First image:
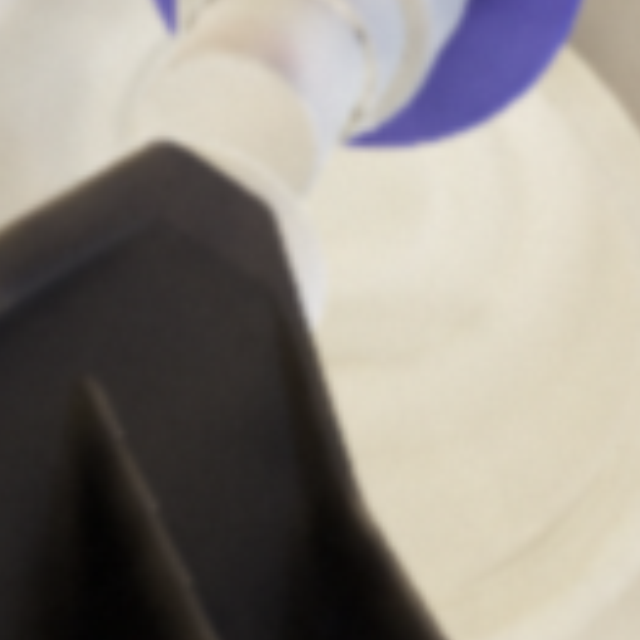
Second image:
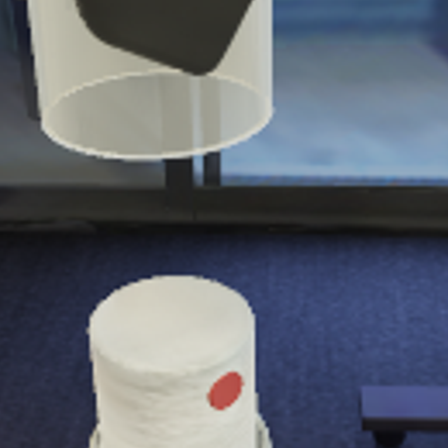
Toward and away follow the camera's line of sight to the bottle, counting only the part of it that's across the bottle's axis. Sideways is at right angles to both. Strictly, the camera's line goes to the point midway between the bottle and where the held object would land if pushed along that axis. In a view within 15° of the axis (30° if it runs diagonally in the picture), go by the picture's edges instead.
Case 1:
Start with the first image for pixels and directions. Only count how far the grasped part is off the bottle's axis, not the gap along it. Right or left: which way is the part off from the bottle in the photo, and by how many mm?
Right, 2.8 mm

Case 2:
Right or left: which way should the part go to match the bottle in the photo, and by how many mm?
Left, 2.8 mm

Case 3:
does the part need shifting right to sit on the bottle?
no

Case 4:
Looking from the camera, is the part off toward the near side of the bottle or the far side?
Near side

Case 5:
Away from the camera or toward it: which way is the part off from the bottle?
toward

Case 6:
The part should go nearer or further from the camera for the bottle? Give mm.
Further, 1.9 mm.
